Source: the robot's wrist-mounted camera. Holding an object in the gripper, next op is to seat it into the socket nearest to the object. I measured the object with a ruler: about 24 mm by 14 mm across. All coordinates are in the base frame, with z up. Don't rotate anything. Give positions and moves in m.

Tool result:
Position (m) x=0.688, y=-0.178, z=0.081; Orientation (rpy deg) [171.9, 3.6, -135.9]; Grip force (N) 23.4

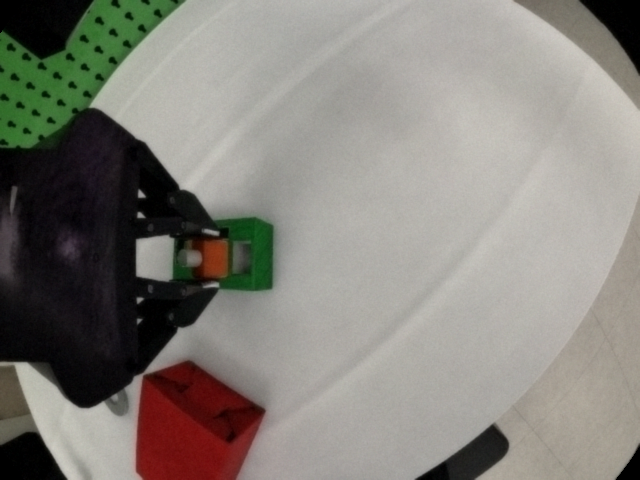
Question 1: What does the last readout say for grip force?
23.4 N

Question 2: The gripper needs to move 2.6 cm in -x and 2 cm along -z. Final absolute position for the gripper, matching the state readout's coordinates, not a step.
x=0.662, y=-0.178, z=0.061

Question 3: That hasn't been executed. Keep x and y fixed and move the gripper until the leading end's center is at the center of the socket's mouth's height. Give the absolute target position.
x=0.688, y=-0.178, z=0.055
